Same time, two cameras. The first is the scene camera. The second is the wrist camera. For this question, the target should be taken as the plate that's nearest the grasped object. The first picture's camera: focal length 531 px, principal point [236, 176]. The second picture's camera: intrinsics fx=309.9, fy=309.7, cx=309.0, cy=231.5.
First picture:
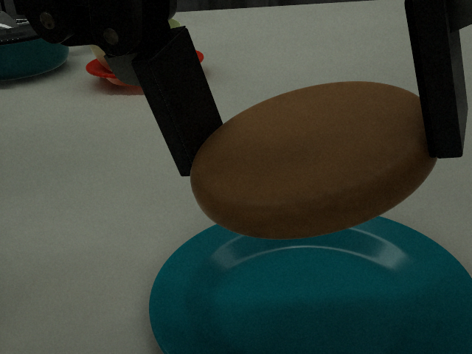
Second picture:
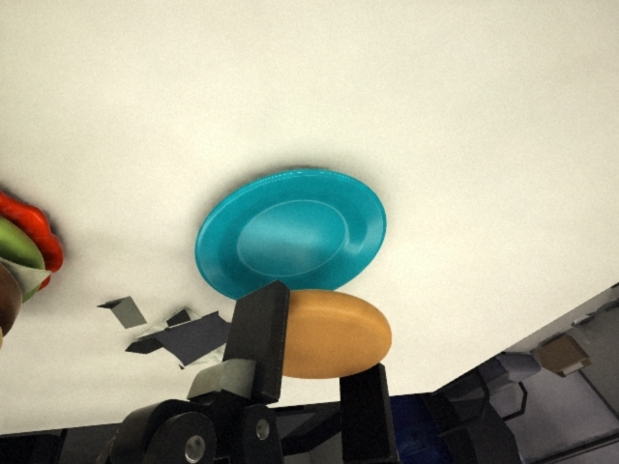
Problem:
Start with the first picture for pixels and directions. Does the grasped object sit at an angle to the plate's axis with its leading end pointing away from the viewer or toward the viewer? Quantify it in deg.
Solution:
away, 7.2 deg
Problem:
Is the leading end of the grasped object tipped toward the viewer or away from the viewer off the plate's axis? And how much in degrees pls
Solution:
away, 7.2 deg
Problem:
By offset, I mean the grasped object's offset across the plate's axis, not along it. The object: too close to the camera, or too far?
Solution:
Too close
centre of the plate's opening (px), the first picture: [308, 282]
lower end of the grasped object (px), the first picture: [313, 165]
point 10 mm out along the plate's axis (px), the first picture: [308, 256]
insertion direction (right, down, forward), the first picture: [0.06, 0.90, 0.44]
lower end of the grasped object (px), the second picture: [313, 329]
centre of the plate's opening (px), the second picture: [296, 251]
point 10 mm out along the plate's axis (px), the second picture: [300, 266]
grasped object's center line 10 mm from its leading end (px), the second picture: [313, 351]
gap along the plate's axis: 0.0425 m
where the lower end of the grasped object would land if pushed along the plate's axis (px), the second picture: [294, 257]
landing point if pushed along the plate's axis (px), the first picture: [312, 290]
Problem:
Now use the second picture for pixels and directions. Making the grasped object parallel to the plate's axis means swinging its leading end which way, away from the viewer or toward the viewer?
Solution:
toward
